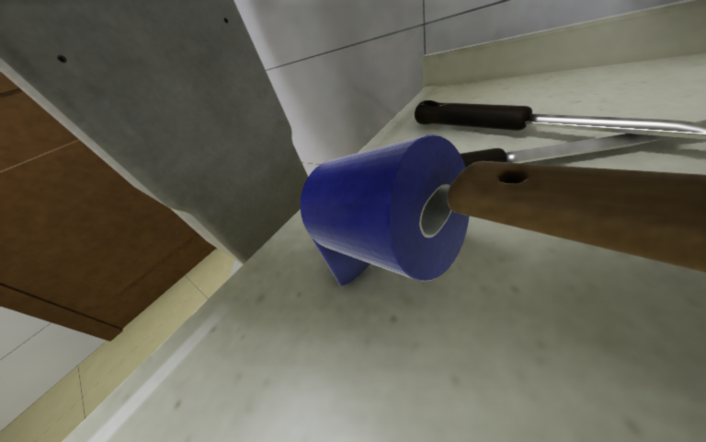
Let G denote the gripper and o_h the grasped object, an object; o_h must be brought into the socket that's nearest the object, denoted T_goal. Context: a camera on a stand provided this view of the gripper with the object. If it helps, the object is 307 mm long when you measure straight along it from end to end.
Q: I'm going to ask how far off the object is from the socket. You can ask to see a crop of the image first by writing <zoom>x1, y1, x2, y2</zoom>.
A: <zoom>336, 0, 706, 370</zoom>
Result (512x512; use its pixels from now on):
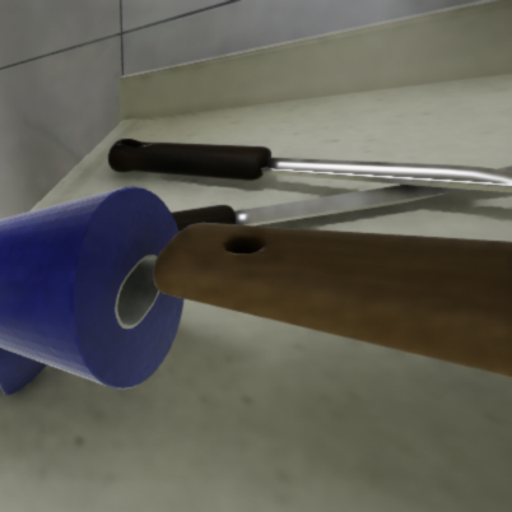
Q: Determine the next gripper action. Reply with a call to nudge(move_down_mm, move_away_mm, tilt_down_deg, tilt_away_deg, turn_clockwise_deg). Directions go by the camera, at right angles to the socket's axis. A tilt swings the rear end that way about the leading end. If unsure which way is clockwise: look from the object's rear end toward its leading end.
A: nudge(8.8, 2.9, -11, -4, 0)
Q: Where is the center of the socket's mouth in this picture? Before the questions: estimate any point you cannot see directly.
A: (140, 290)
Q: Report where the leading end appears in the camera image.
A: (165, 254)
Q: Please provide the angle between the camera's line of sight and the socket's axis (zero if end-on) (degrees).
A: 59.8°
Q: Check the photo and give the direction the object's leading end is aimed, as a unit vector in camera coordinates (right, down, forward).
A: [-0.65, -0.27, 0.71]
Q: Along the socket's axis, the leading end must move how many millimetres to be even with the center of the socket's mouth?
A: 7.3 mm
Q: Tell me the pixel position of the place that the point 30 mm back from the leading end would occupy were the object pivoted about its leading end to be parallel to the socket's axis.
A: (362, 245)
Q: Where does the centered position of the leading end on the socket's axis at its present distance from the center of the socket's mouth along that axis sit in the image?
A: (169, 292)
